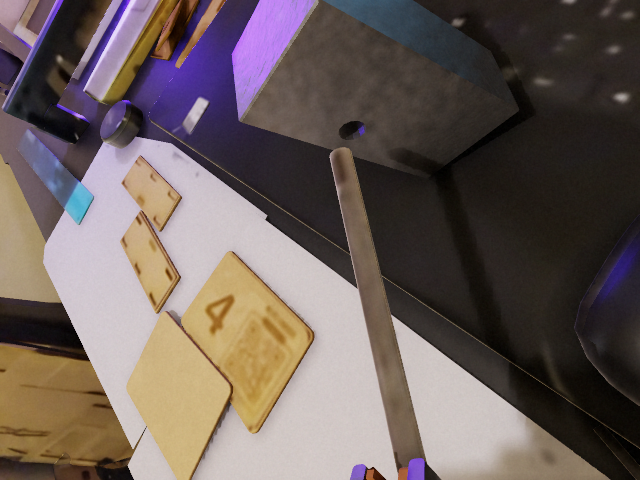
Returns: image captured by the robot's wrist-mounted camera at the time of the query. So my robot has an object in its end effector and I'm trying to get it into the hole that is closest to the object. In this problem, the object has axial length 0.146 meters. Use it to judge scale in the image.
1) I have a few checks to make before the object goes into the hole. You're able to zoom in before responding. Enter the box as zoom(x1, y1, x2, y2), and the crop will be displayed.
zoom(270, 90, 410, 230)
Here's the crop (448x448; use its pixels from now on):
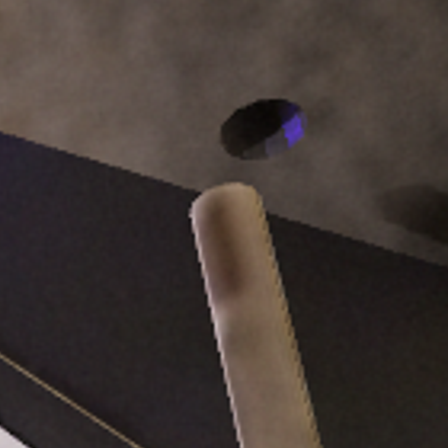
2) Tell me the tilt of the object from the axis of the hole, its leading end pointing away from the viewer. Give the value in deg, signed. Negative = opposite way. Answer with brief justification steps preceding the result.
If it were straight, the object would be seen about 54° from end-on
It's seen about 55° from end-on
Its rear end leans 55 - 54 = 1° away from the viewer, so its leading end points toward the viewer
Final answer: -1
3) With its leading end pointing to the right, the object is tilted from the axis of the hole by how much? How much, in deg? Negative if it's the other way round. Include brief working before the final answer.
Leading end at (225, 205)
30 mm back along its center line: (280, 444)
If it were straight, that would be at (280, 441)
The difference has a component of 1.1 px to the left
At about 9.85 px/mm, that's 1.1 / 9.85 = 0.1 mm
Its rear end leans asin(0.1 / 30) = 0° that way
Final answer: 0
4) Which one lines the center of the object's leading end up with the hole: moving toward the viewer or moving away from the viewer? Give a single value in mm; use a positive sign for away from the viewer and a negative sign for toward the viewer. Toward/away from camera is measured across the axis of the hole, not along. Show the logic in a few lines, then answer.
Leading end at (225, 205), hole at (263, 130)
Gap along the axis ≈ 12.8 mm
Pushed straight in, it lands at (204, 116)
Its miss has a component of 28.5 px toward the viewer
Scale that way ≈ 5.57 px/mm
Offset = 28.5 / 5.57 = 5.1 mm
Final answer: 5.1
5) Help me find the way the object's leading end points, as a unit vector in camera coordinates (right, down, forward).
[-0.17, -0.90, 0.41]
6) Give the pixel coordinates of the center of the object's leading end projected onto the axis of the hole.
(285, 217)
